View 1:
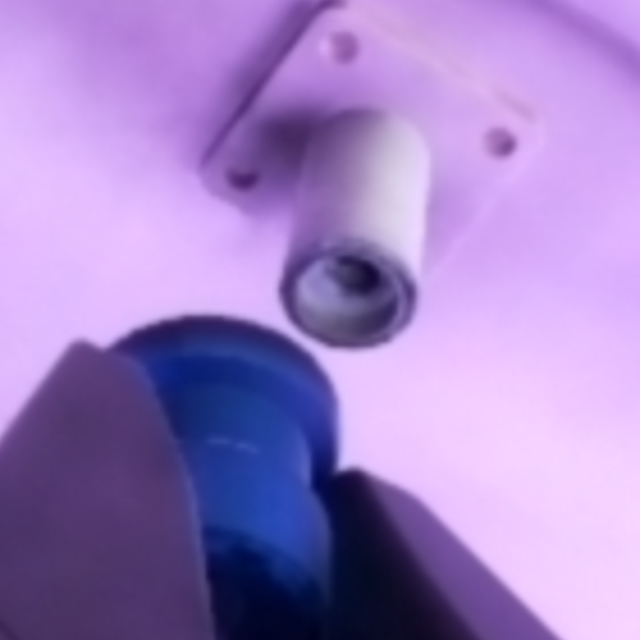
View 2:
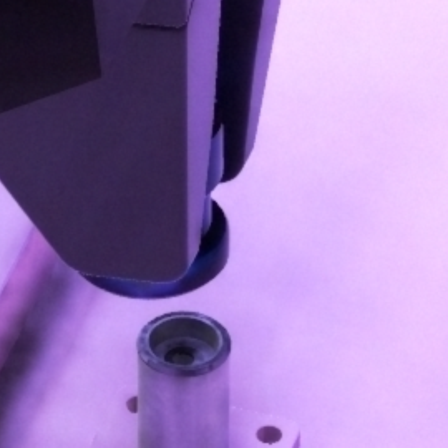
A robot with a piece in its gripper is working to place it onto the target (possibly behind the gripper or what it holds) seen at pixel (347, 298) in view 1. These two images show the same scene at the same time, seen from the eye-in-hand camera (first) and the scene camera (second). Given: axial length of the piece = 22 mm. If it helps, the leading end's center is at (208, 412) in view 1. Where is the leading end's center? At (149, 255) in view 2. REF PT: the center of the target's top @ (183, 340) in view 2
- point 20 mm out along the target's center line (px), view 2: (185, 169)

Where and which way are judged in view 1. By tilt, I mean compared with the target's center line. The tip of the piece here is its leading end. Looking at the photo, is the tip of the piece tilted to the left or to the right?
To the left.

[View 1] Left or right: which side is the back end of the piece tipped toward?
Right
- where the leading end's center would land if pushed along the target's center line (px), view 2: (149, 393)
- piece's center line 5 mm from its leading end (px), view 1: (203, 480)
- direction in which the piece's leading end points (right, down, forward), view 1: [0.00, -0.51, 0.86]

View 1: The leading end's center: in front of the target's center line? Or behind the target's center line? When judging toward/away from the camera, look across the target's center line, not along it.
in front

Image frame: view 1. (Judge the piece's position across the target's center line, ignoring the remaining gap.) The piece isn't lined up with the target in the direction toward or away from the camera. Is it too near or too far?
Too near
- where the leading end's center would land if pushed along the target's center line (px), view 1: (249, 230)
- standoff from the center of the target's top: 16.1 mm
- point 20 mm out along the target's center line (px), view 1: (313, 539)
